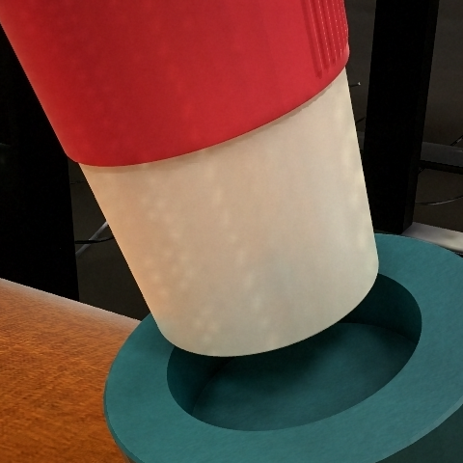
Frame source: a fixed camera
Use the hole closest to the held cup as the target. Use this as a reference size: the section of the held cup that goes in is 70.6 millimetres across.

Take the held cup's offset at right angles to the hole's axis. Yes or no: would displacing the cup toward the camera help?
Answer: Yes

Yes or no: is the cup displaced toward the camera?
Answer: No

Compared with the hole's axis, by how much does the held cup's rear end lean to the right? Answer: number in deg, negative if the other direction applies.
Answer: 0

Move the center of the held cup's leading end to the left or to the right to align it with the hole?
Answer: right

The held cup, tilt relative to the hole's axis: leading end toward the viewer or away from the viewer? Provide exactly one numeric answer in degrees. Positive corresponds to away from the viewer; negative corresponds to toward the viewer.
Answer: -1

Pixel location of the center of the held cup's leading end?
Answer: (264, 287)

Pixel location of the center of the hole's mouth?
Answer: (289, 340)

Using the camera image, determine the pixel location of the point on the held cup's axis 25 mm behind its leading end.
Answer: (241, 215)

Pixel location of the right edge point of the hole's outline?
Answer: (415, 300)

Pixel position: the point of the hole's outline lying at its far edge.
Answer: (267, 277)

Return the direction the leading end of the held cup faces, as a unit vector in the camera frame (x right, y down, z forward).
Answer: [0.32, 0.81, 0.50]

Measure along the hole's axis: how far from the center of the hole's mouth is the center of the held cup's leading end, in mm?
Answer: 2.8 mm

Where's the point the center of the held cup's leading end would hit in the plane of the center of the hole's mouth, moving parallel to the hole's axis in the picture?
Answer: (267, 294)

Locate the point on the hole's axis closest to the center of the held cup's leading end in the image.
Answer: (286, 332)
